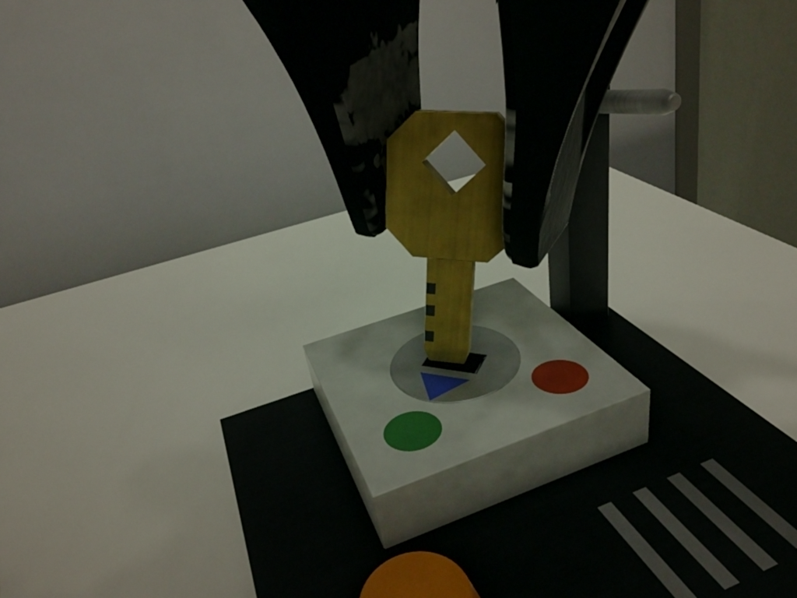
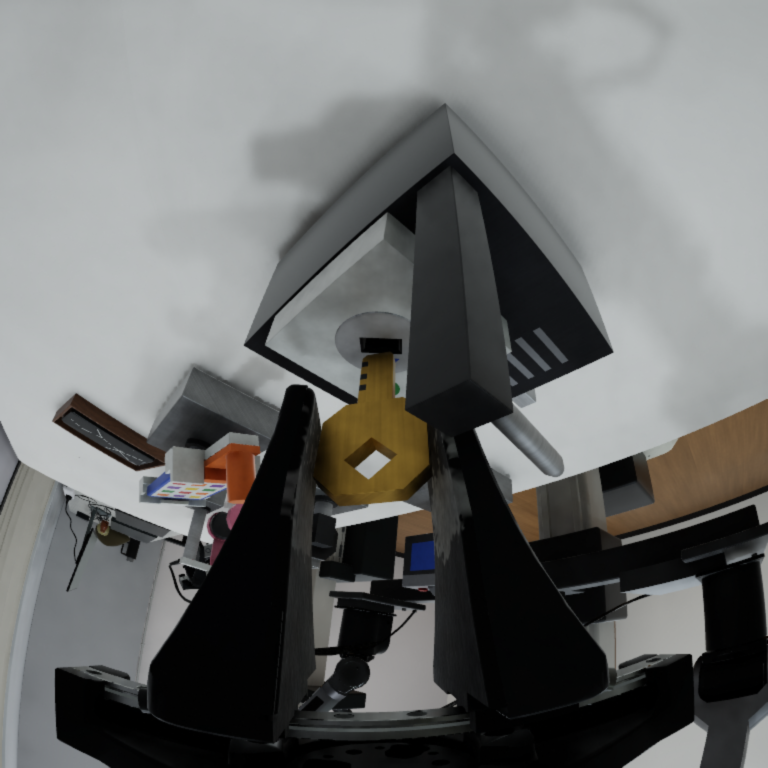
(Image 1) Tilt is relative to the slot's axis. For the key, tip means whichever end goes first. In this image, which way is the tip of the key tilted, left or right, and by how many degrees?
Left, 9 degrees
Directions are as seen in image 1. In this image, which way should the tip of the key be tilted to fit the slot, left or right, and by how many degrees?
Right, 9 degrees
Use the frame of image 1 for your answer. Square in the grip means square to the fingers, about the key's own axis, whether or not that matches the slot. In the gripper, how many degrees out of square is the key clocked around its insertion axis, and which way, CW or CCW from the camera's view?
15° CCW
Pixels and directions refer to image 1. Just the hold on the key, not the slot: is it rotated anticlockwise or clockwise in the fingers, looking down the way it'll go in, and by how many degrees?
Anticlockwise, 15°
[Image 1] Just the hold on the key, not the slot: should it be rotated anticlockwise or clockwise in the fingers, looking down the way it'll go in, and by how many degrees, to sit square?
Clockwise, 15°
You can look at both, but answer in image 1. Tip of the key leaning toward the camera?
Yes
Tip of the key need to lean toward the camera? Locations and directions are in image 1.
No
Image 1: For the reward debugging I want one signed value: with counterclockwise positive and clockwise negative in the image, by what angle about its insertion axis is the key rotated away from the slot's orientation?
11°
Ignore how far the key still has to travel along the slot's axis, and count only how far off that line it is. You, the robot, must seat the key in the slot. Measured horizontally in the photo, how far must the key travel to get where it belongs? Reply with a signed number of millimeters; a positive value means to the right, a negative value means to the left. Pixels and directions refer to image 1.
+1.6 mm
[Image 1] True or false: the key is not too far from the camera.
True
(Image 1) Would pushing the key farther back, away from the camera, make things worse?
No
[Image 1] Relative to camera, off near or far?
Near
